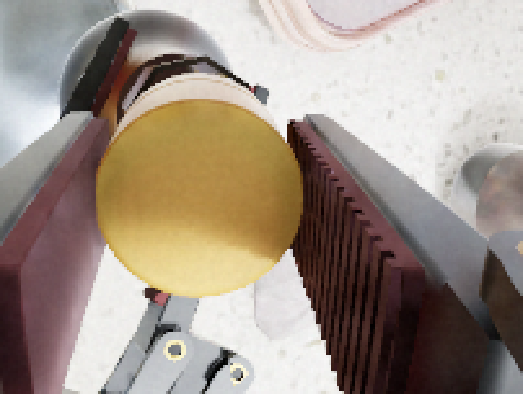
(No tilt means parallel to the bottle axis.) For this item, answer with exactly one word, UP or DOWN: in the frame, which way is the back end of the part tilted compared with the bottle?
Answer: DOWN

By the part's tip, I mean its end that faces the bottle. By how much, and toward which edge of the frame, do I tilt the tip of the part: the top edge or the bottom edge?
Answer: 8.2° toward the bottom edge

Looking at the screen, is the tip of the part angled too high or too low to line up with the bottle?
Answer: Too high

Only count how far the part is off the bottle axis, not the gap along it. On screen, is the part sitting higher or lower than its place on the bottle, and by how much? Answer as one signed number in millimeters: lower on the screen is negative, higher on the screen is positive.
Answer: -6.1 mm

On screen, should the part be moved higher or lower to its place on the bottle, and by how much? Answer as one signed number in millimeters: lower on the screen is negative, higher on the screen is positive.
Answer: +6.1 mm

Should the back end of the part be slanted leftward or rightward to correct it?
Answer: It should be slanted rightward.
